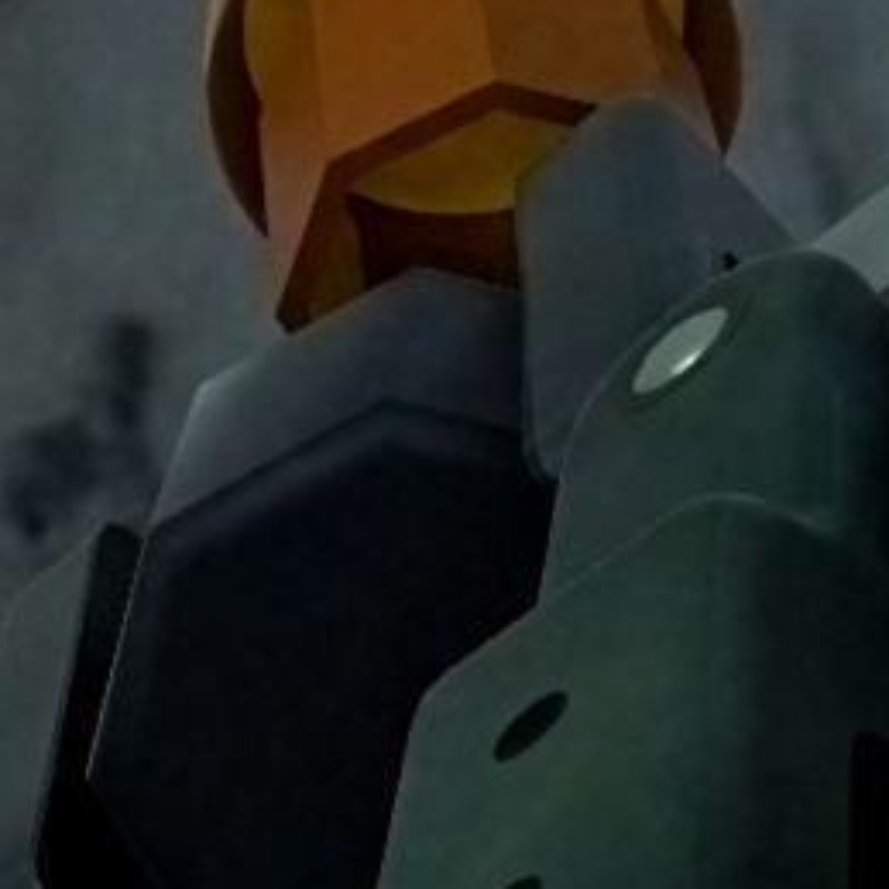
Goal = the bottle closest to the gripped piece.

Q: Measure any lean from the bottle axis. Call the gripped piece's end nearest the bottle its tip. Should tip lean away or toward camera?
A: toward

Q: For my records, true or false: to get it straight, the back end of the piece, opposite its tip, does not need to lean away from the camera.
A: False

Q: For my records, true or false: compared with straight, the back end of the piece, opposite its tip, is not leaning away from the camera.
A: True

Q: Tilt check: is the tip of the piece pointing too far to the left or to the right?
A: right

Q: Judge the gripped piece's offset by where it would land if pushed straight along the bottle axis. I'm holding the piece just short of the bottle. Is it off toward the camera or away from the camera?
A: It's off away from the camera.

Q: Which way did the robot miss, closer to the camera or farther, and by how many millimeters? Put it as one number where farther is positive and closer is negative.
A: +1.4 mm

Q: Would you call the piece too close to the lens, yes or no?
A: No

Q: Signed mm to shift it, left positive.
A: -4.1 mm

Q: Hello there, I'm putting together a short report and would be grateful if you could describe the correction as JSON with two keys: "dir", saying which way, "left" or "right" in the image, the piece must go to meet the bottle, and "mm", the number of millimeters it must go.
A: {"dir": "right", "mm": 4.1}
